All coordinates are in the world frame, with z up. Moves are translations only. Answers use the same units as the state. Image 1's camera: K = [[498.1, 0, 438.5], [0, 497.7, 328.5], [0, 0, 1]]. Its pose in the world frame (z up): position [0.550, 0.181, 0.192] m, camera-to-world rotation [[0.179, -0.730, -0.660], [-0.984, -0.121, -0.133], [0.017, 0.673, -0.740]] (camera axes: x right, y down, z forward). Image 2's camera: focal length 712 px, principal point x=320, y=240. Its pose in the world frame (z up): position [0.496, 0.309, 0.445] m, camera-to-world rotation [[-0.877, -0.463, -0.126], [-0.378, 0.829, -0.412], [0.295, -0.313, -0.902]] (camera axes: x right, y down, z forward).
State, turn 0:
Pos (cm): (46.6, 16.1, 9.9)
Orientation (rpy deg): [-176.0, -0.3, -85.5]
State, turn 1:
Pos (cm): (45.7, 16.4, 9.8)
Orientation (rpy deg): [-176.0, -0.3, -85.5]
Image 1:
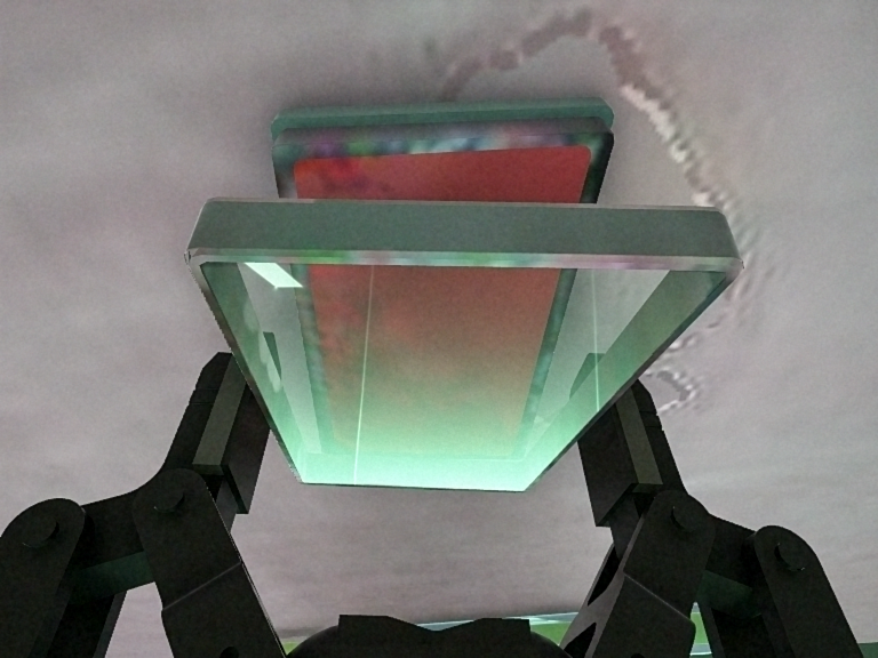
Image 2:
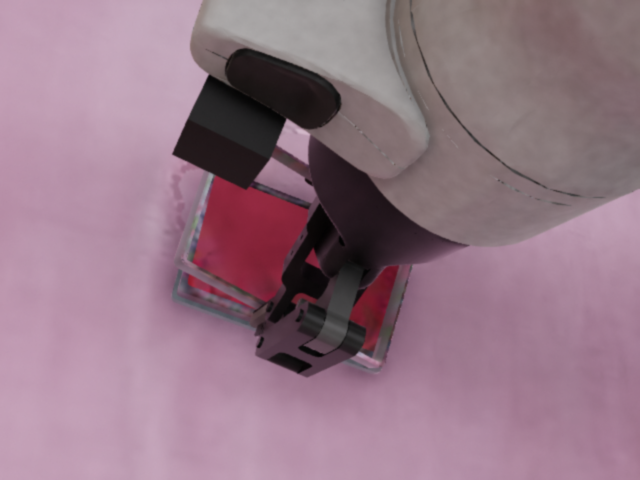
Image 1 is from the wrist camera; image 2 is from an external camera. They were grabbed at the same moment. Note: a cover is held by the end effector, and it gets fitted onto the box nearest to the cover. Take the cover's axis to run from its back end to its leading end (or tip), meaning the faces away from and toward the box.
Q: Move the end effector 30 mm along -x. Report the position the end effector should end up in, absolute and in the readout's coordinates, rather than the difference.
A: (42.7, 16.4, 9.8)

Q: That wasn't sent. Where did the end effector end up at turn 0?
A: (46.6, 16.1, 9.9)

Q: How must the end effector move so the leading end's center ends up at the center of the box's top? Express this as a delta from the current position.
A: (-0.6, -0.1, -2.2)
